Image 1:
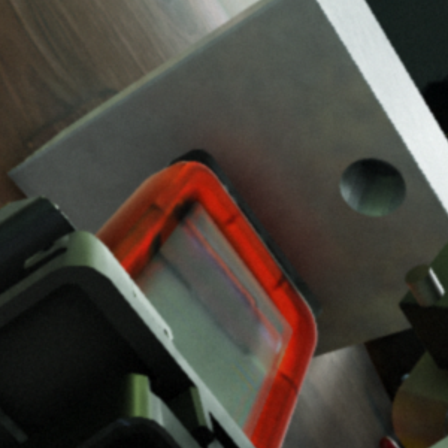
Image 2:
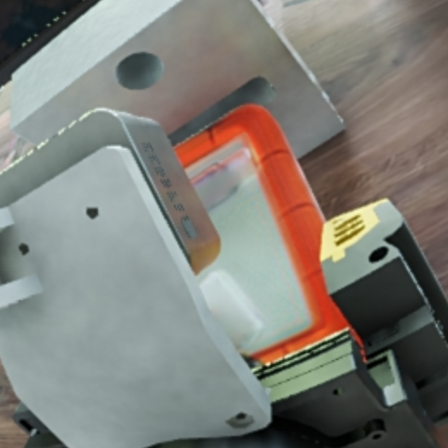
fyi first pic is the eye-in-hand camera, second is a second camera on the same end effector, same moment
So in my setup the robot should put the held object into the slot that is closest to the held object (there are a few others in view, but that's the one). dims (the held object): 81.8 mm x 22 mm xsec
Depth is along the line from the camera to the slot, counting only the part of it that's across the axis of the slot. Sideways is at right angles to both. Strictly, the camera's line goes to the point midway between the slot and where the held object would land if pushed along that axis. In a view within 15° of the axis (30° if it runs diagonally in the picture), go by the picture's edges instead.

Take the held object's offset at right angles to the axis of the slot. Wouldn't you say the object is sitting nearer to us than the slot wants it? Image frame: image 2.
Yes
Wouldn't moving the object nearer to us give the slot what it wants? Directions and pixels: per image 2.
No
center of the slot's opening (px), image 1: (245, 243)
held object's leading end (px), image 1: (243, 248)
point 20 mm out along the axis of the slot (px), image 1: (227, 275)
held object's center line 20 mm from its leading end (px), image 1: (223, 283)
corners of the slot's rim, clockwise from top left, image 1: (158, 168), (203, 143), (328, 313), (282, 328)
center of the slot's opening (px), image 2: (206, 127)
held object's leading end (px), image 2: (196, 144)
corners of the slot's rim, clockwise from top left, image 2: (133, 158), (260, 72), (279, 95), (158, 174)
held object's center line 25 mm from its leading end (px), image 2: (209, 184)
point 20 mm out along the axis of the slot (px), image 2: (216, 156)
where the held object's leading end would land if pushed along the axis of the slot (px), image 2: (189, 124)
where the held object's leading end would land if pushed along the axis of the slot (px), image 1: (256, 226)
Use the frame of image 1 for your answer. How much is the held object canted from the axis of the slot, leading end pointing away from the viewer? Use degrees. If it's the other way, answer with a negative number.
0
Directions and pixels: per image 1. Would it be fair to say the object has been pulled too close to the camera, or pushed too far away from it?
pulled
